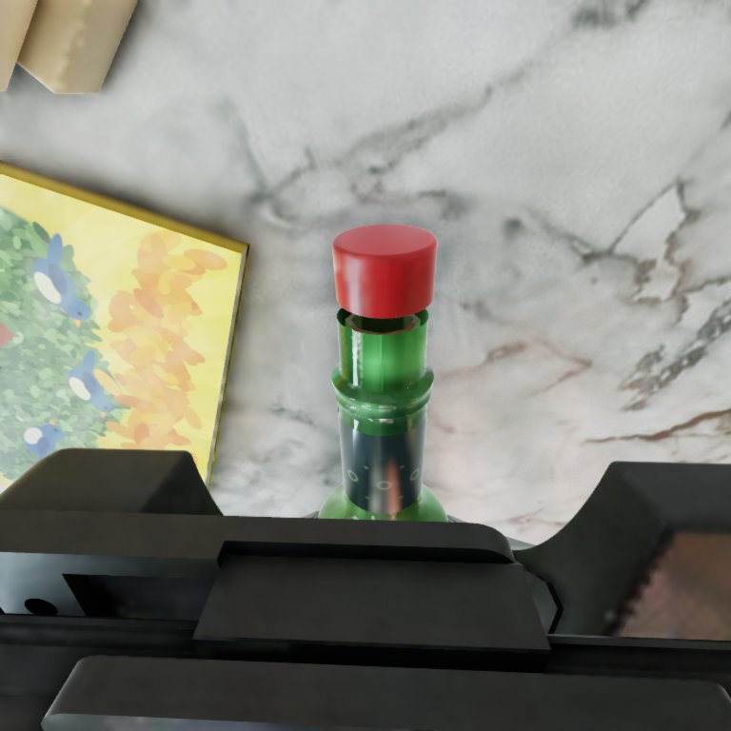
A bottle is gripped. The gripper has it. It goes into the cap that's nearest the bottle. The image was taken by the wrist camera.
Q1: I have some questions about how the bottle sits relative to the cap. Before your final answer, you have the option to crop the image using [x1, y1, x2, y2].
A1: [200, 190, 560, 550]
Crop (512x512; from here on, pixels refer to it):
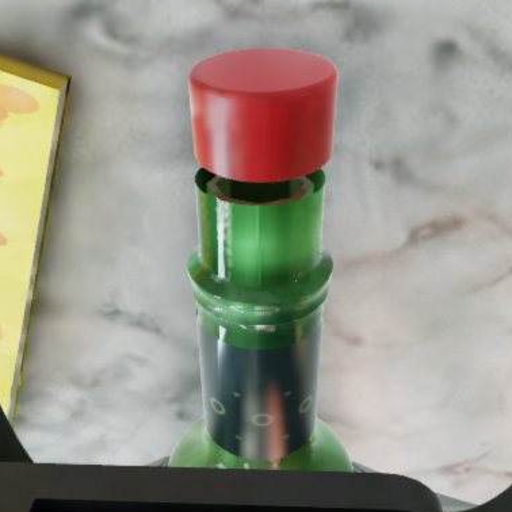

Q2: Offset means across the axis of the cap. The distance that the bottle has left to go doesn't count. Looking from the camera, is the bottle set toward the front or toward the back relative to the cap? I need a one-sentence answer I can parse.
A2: It is set toward the front.

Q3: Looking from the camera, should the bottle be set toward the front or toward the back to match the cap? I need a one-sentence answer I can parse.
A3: It should be set toward the back.

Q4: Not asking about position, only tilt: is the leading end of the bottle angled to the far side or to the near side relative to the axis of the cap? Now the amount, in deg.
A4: far side, 4 degrees

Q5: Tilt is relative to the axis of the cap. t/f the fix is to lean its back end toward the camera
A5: false

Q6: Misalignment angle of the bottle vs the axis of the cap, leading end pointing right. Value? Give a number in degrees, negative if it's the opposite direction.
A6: 1

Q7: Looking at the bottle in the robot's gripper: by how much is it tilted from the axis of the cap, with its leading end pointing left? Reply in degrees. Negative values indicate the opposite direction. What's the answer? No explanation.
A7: -1

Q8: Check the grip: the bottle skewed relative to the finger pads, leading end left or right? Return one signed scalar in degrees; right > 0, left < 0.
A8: -1

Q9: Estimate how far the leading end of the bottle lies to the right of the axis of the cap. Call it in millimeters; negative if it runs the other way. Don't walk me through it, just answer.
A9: -0.6
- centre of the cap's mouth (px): [263, 149]
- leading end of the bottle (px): [259, 176]
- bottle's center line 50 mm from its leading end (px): [260, 387]
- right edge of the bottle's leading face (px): [325, 175]
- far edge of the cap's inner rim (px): [262, 123]
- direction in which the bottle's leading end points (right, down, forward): [-0.02, -0.85, -0.52]
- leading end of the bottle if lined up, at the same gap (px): [263, 170]
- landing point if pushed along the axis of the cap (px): [259, 155]
